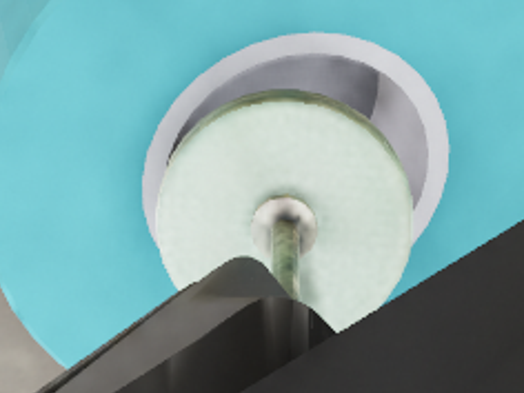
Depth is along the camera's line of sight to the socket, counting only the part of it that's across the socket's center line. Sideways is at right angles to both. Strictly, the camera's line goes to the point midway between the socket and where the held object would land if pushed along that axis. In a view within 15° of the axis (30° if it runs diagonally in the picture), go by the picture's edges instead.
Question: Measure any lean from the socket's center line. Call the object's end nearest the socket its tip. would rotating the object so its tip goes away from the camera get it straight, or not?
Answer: no
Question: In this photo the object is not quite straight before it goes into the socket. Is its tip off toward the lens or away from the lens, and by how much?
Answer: Away from the lens, 19.9°
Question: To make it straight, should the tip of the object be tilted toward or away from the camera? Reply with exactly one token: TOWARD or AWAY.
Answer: TOWARD
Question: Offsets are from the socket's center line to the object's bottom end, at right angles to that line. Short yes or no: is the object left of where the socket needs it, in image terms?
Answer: Yes
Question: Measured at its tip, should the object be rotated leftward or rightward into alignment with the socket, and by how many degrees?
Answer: Leftward, 7.9°
